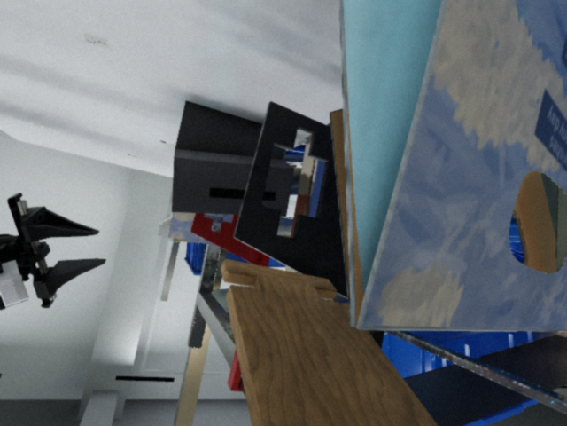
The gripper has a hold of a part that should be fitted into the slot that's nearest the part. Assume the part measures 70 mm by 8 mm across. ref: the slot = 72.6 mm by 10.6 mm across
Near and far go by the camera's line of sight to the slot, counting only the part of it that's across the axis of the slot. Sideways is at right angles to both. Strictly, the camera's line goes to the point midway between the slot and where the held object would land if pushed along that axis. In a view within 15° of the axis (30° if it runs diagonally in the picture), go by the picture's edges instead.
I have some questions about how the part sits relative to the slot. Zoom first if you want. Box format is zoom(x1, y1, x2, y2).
zoom(110, 106, 430, 426)
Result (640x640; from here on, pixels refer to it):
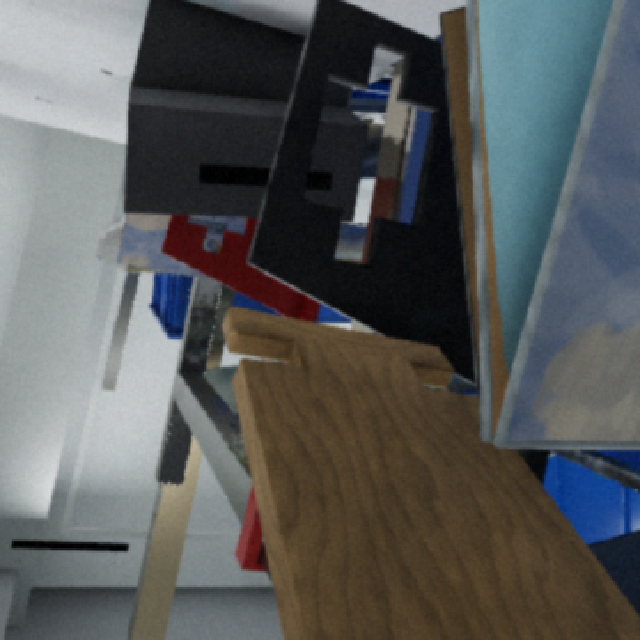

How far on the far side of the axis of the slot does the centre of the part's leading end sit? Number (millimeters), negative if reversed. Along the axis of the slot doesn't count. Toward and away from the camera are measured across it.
-9

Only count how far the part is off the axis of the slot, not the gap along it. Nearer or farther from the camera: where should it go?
farther

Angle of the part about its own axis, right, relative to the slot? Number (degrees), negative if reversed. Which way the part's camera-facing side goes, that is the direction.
12

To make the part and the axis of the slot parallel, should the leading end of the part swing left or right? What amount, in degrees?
0 deg

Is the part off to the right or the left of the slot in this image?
The left
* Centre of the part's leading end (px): [336, 336]
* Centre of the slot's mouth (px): [267, 177]
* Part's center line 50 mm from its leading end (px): [394, 452]
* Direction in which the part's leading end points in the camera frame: [-0.28, -0.36, 0.89]
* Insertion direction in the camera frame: [-0.28, -0.37, 0.89]
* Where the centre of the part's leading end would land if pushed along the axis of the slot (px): [253, 166]
